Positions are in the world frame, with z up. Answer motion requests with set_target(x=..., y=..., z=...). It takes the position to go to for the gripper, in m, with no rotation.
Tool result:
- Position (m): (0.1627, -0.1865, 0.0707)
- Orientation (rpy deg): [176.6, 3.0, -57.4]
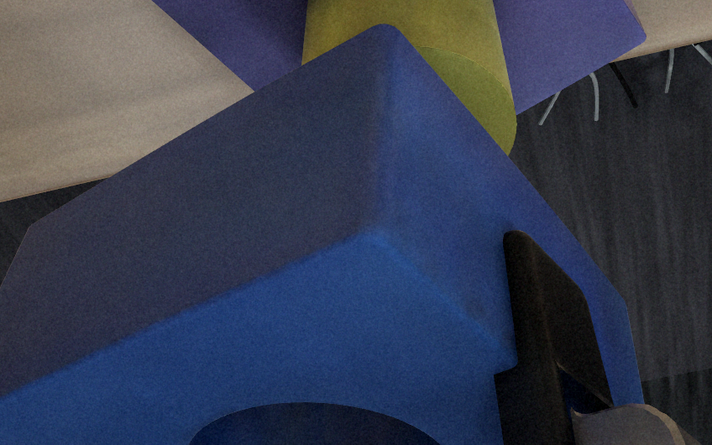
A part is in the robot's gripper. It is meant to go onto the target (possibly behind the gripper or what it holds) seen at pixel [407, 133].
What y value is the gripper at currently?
-0.1865

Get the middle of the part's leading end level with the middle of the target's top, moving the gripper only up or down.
set_target(x=0.1627, y=-0.1865, z=0.0547)
